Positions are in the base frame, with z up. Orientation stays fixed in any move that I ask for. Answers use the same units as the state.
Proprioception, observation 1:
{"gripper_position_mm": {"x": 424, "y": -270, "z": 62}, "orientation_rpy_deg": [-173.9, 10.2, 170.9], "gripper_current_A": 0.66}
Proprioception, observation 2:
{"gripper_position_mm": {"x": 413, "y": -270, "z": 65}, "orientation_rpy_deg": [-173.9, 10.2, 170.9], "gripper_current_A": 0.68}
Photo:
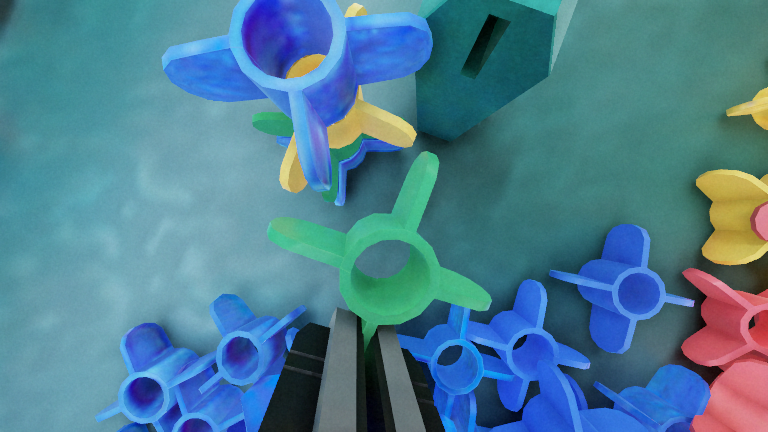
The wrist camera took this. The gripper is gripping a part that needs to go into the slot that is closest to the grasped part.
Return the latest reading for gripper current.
0.68 A

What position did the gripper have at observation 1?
{"x": 424, "y": -270, "z": 62}
